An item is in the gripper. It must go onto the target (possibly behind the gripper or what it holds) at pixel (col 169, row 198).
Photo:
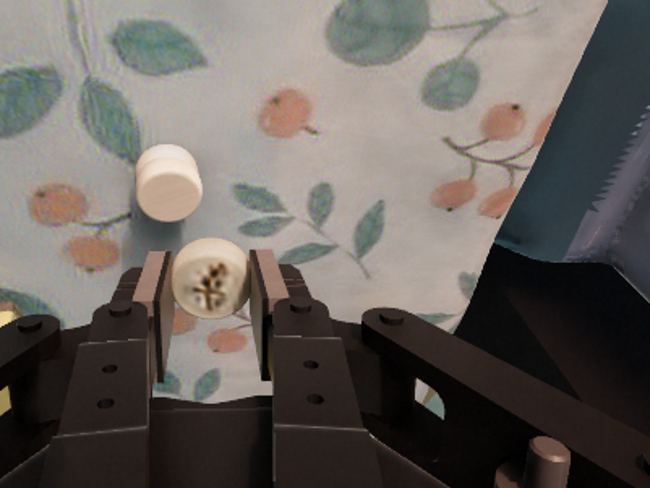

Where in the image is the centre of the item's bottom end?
[211, 269]

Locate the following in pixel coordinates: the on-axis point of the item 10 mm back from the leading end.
[211, 288]

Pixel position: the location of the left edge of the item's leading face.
[172, 271]

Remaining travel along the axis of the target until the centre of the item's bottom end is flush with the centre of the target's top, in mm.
37.8 mm

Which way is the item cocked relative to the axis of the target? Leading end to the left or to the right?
right

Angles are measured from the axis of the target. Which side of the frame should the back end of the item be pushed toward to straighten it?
Right

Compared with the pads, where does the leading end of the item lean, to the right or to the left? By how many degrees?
right, 0.7 degrees

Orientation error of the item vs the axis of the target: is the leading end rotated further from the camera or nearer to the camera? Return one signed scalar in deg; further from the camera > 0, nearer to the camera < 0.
+12.3

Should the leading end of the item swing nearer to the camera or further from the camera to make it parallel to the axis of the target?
nearer

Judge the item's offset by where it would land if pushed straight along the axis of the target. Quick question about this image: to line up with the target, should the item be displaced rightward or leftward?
It should be displaced leftward.

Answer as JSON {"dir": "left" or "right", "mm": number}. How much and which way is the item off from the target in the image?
{"dir": "right", "mm": 11.9}
